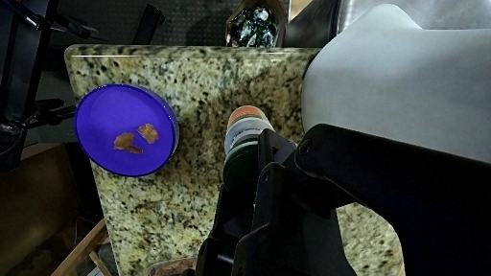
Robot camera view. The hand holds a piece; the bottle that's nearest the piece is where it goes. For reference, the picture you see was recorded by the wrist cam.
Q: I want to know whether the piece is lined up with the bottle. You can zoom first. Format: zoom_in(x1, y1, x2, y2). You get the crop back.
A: zoom_in(200, 60, 360, 220)
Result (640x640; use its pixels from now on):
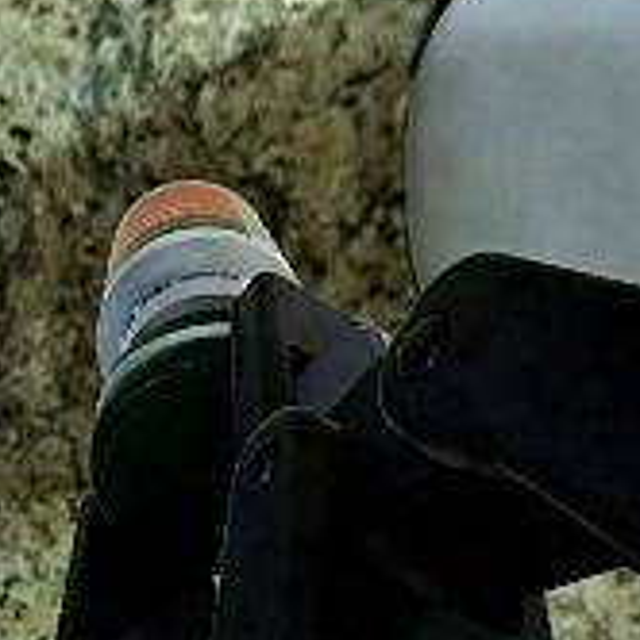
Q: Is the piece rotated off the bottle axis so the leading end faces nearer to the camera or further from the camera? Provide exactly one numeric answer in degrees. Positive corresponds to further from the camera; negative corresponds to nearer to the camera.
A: -10
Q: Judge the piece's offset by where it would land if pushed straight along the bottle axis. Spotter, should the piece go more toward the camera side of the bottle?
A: No
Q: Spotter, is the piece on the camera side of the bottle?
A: Yes
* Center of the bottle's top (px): (213, 380)
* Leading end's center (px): (227, 419)
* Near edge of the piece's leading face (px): (203, 308)
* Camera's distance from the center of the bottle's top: 16.4 cm
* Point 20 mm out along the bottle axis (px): (221, 424)
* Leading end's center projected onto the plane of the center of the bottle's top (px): (209, 333)
